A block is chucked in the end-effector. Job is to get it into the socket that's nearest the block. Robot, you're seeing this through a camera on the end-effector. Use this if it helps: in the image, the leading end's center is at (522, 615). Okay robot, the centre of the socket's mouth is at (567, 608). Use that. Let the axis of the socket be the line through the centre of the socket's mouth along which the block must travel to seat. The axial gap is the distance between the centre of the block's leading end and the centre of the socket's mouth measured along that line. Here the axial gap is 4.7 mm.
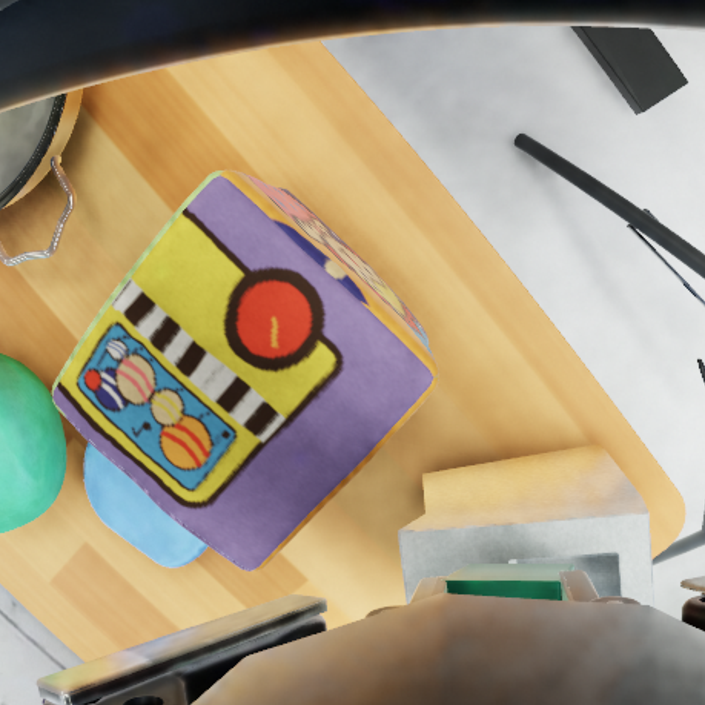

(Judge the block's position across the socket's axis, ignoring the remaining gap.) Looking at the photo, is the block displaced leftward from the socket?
Yes
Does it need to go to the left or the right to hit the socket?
right
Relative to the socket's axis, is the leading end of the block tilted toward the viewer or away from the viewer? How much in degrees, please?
2° away
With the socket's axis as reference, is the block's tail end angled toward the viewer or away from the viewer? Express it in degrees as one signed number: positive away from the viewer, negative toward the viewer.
-2
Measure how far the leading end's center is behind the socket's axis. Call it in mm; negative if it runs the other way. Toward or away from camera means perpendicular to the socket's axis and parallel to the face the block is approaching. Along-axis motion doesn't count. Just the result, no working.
4
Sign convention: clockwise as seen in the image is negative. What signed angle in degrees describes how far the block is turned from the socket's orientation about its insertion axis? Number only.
-3
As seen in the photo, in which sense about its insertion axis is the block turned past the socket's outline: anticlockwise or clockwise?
clockwise
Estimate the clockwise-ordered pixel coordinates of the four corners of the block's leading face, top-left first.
(468, 563), (575, 563), (576, 666), (472, 663)
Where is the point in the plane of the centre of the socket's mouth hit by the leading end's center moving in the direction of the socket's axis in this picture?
(524, 610)
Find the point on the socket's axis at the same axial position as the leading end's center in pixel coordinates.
(567, 613)
